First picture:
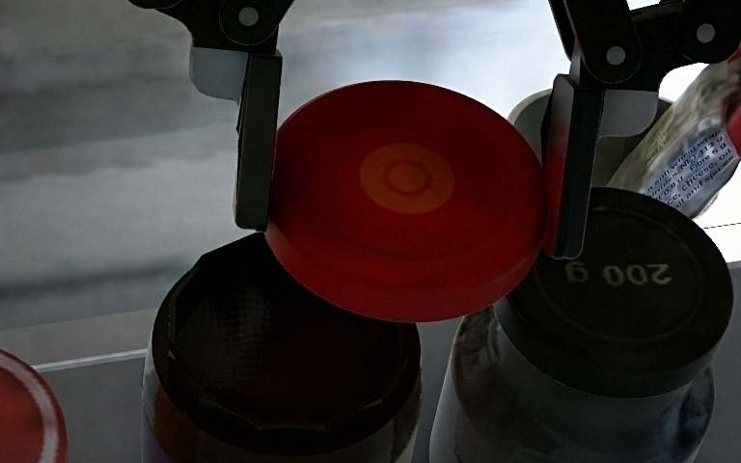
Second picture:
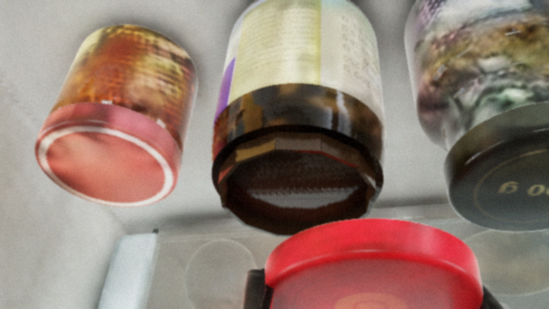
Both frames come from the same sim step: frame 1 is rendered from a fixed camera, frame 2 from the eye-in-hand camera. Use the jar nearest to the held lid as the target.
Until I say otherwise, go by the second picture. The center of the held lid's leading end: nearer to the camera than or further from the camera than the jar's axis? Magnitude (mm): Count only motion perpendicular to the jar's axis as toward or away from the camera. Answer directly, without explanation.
nearer, 6.3 mm
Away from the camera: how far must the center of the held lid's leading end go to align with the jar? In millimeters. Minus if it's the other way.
6.3
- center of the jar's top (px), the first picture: (289, 324)
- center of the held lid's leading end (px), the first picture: (401, 210)
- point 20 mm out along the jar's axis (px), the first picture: (295, 271)
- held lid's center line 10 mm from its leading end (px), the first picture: (406, 180)
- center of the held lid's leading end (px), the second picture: (368, 273)
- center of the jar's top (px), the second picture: (295, 198)
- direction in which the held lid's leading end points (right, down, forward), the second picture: [0.06, -0.77, 0.64]
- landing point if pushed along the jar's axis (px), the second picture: (362, 188)
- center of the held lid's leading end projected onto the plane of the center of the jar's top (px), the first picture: (385, 299)
